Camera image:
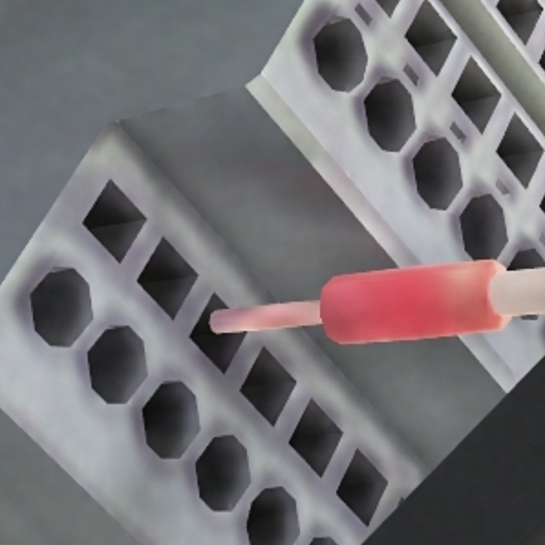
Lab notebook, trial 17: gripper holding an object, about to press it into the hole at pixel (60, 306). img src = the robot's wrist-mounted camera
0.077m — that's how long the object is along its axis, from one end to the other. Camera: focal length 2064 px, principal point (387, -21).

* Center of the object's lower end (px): (215, 323)
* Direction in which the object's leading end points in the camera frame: [-0.77, 0.27, 0.58]
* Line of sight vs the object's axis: 48 degrees
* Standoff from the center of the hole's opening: 2 mm
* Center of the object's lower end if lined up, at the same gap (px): (79, 302)
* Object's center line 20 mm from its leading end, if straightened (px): (475, 284)
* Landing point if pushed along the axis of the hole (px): (197, 326)

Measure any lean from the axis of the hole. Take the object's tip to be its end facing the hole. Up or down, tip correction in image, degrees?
Up 3°

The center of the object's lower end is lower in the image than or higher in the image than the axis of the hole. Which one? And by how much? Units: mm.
Lower, 2 mm

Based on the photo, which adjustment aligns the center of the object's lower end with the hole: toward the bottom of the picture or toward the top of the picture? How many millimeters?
Up, 2 mm

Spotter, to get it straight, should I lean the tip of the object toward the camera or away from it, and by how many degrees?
Away from the camera, 4°

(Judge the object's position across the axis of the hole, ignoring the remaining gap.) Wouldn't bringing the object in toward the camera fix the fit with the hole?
Yes
